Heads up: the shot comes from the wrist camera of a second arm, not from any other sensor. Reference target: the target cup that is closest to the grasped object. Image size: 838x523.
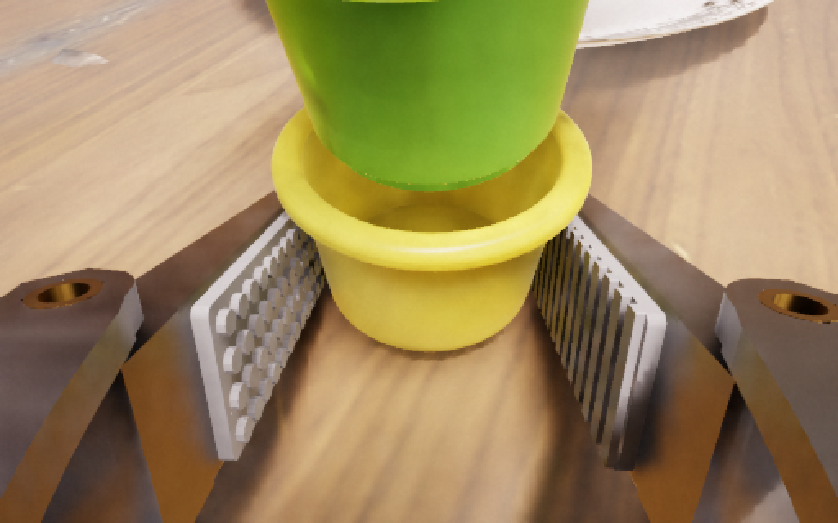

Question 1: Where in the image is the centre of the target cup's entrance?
(431, 139)
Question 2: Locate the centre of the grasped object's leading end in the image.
(434, 112)
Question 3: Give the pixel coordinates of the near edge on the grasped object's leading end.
(433, 192)
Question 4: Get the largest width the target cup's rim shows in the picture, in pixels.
267
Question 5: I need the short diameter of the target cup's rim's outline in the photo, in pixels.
152
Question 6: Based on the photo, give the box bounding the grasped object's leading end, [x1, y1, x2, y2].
[325, 50, 545, 192]
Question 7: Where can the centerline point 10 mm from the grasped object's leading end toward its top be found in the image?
(431, 57)
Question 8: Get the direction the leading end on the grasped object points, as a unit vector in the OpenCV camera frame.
[0.06, 0.58, 0.81]
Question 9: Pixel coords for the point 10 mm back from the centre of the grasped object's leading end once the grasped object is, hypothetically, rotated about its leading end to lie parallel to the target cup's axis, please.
(435, 53)
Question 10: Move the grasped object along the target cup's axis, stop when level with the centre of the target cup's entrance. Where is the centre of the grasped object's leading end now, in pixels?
(433, 137)
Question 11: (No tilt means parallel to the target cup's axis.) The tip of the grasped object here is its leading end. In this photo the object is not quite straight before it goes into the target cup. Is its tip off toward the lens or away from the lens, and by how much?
Away from the lens, 8°
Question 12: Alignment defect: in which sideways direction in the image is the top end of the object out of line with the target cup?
Left
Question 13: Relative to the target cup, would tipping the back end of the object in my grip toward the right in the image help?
Yes
